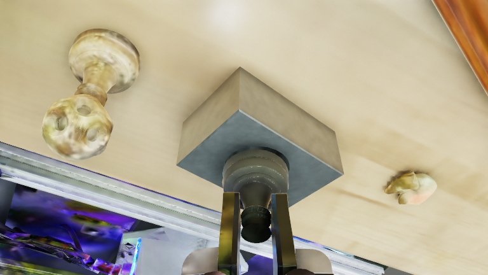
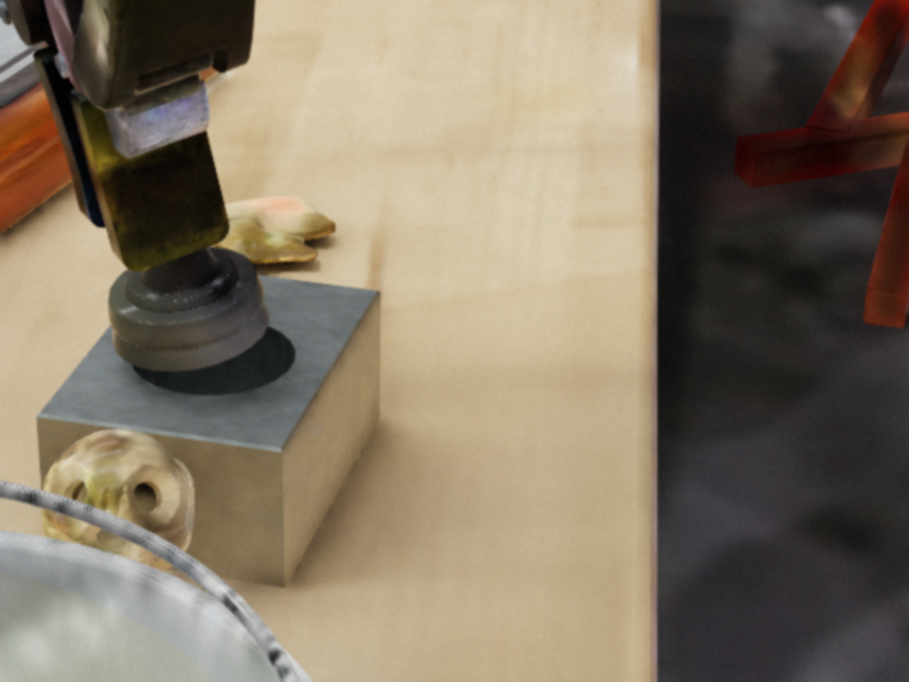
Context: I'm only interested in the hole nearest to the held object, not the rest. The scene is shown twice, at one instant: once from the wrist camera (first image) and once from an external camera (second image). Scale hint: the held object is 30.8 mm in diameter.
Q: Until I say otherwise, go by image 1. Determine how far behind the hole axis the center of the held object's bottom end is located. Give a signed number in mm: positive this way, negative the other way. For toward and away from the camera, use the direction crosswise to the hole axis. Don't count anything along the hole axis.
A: -4.6

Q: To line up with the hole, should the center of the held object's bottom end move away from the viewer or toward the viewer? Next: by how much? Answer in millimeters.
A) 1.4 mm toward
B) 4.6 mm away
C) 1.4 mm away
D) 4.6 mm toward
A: B

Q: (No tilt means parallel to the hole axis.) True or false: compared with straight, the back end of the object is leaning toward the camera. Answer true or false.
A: true

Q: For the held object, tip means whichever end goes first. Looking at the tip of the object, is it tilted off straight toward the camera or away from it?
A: Away

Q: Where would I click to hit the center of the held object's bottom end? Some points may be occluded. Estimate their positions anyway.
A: (255, 174)

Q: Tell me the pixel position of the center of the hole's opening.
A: (256, 168)

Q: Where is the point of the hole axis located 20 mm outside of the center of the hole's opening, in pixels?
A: (257, 202)

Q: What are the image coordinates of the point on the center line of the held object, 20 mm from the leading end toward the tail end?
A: (255, 206)

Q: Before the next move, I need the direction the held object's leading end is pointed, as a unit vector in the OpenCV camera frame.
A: [0.01, -0.61, 0.79]

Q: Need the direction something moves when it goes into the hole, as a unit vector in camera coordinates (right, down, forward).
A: [0.01, -0.73, 0.69]

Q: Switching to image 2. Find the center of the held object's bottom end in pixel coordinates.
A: (191, 327)

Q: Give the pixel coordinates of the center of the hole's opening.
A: (213, 355)

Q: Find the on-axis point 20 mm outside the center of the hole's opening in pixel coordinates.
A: (210, 264)

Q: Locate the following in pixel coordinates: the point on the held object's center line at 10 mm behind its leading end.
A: (182, 284)

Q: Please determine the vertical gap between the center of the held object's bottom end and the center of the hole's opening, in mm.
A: 7.4

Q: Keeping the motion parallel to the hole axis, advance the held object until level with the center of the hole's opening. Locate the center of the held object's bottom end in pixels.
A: (192, 361)

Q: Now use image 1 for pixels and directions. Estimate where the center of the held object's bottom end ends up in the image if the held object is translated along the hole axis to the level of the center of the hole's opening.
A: (255, 162)
